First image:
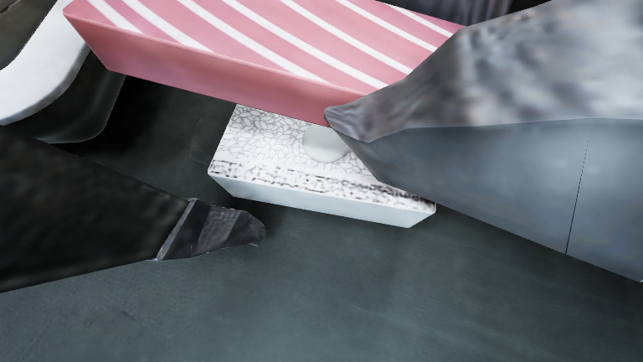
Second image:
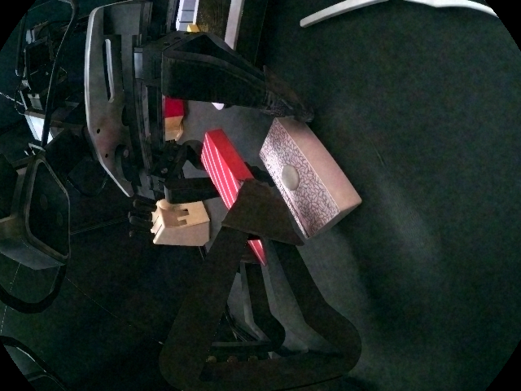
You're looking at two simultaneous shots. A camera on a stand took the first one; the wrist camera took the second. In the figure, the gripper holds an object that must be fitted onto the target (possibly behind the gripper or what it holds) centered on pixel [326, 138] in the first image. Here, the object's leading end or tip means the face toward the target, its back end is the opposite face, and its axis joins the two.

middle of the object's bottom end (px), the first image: [326, 77]
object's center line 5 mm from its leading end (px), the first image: [331, 55]
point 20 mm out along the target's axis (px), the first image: [327, 90]
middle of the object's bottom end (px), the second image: [247, 190]
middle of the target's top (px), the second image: [288, 177]
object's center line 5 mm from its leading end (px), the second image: [239, 193]
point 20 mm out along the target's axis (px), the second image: [259, 184]
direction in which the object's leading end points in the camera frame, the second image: [0.78, -0.32, 0.53]
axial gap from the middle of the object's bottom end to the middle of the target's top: 26 mm
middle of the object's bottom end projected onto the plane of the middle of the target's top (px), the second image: [286, 181]
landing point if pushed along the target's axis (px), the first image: [326, 146]

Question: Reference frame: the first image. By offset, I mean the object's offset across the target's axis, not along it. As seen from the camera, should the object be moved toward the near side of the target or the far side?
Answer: far

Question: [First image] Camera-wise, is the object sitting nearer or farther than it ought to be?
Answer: nearer

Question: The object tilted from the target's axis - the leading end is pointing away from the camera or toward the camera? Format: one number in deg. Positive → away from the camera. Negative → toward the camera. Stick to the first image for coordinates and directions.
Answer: -1

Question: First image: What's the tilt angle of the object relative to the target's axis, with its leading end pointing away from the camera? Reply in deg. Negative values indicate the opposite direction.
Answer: -1

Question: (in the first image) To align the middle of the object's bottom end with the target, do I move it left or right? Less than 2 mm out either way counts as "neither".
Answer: neither

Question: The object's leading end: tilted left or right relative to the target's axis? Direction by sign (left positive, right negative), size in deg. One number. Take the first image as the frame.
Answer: +8

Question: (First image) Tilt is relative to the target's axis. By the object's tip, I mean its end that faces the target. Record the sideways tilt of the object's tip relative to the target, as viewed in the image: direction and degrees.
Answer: Left, 8°
